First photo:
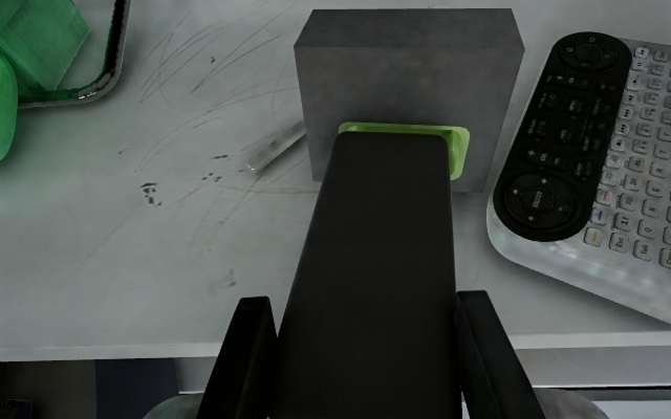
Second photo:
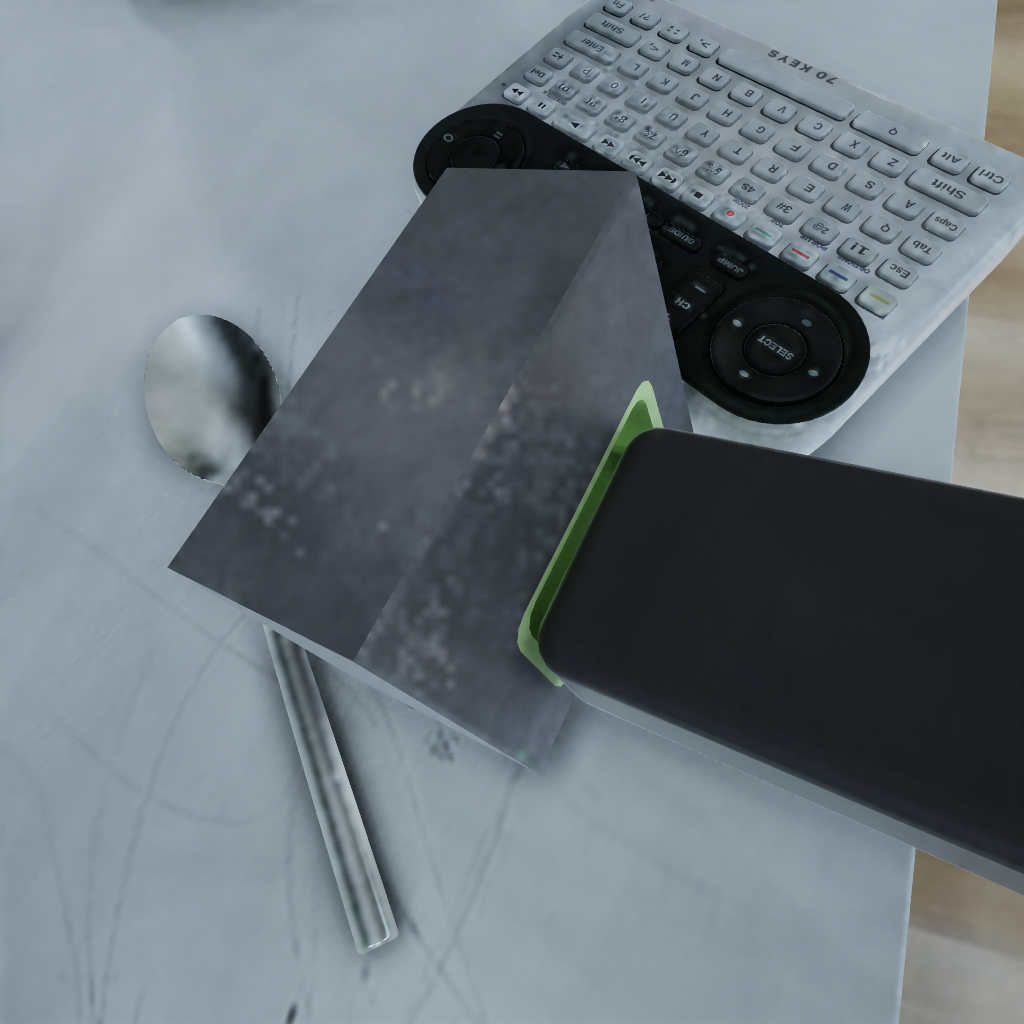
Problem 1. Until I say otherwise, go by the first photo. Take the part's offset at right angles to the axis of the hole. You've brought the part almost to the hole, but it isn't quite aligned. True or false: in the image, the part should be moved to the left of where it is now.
False

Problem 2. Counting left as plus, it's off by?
4.4 mm

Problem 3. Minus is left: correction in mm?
4.4 mm
